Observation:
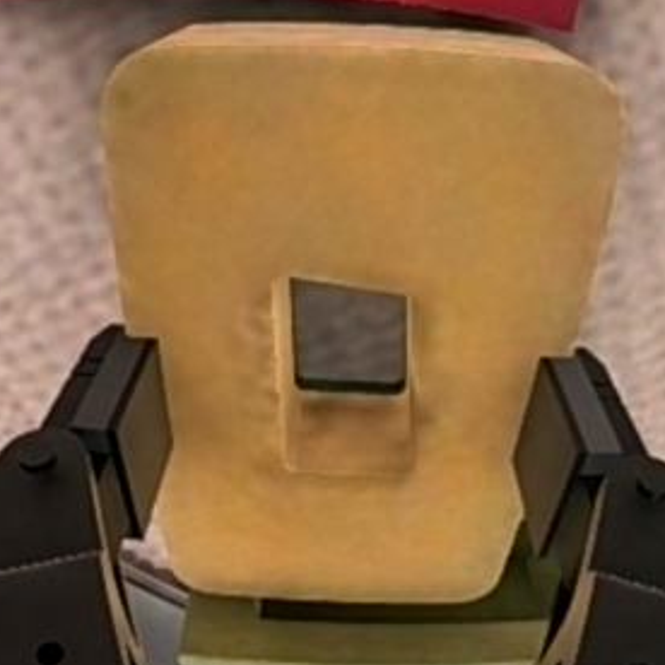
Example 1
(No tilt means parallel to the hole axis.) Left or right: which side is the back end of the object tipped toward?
Left
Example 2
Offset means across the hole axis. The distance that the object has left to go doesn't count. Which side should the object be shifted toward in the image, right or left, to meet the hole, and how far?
Right, 19.0 mm
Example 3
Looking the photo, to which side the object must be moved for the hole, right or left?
Right
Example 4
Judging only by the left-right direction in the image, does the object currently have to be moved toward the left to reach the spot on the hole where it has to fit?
No
